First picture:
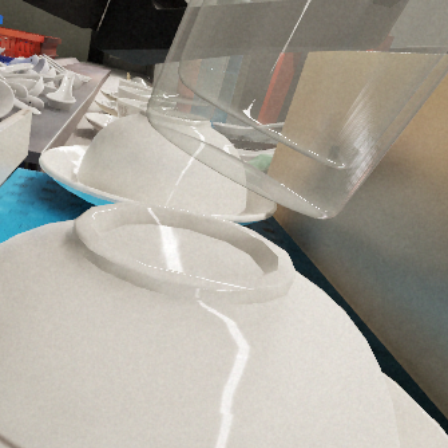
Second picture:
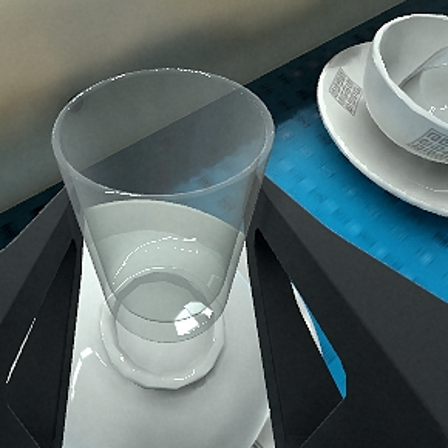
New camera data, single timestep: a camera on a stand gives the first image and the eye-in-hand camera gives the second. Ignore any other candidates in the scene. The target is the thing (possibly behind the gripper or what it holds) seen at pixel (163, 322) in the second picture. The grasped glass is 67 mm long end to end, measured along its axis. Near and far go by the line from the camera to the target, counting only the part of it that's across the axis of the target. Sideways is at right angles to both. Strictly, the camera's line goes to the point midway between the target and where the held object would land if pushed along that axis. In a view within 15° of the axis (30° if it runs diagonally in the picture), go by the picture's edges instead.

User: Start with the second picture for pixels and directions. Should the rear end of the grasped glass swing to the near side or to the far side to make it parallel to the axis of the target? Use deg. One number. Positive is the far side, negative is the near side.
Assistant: -8

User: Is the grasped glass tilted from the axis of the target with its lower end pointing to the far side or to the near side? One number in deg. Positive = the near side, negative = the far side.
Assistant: 8

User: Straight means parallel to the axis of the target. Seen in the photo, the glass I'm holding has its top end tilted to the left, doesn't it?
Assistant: Yes

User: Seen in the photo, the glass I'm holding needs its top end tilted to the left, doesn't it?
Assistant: No

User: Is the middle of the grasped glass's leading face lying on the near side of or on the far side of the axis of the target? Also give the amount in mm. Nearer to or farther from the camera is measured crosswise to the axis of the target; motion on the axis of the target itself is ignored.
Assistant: 5.3 mm to the far side

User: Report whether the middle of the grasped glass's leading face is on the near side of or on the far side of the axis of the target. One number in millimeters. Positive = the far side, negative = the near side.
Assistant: 5.3
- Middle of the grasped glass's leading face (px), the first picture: [235, 169]
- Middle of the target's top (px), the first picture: [185, 236]
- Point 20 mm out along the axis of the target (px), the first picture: [209, 139]
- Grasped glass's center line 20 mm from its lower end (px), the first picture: [293, 67]
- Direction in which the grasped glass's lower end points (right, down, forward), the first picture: [-0.45, 0.82, 0.35]
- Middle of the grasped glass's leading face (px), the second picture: [166, 289]
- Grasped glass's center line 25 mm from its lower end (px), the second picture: [164, 242]
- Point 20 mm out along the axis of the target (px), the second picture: [172, 304]
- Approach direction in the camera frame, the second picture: [-0.09, 0.50, 0.86]
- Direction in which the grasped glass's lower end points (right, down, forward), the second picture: [0.06, 0.68, 0.73]
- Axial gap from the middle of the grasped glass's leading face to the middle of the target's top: 15.9 mm
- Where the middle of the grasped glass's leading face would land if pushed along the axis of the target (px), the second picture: [159, 304]
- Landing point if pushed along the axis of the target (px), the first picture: [214, 246]
